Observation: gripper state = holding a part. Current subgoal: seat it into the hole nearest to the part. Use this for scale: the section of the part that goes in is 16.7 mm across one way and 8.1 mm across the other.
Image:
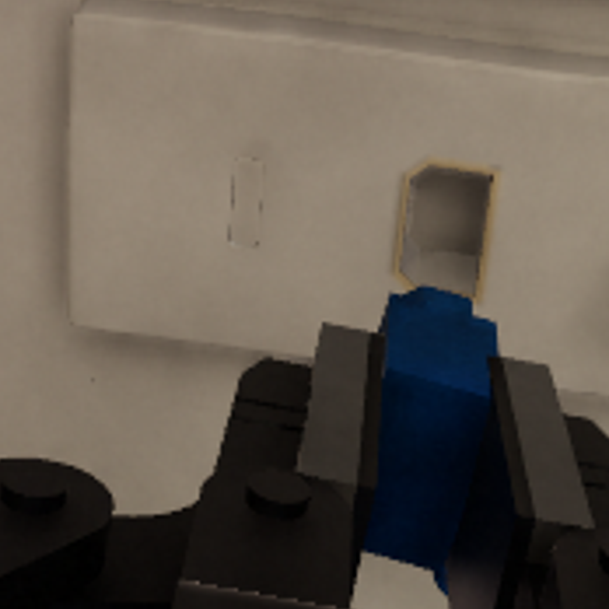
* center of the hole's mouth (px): [443, 232]
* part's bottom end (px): [417, 351]
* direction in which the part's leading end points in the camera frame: [0.05, -0.34, 0.94]
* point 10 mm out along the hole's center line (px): [441, 269]
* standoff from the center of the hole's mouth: 40.3 mm
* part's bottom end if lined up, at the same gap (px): [430, 402]
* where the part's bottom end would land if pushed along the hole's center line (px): [433, 187]
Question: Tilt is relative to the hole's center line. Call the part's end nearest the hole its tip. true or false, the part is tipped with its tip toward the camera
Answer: false
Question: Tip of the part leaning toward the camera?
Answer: No
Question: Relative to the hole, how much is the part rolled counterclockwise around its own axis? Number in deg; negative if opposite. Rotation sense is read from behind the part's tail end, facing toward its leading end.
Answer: -10.9
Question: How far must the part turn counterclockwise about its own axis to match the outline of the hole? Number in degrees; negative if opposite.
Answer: 10.9
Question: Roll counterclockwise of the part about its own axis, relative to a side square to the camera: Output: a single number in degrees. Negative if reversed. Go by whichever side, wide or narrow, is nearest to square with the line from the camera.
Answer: -16.4
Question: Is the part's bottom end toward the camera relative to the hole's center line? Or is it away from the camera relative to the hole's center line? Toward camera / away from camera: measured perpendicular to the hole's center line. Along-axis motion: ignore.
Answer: toward
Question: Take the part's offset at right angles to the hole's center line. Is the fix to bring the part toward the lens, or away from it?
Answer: Away from the lens, 7.0 mm.
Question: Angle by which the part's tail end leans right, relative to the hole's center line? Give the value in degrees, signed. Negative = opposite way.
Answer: 2.3
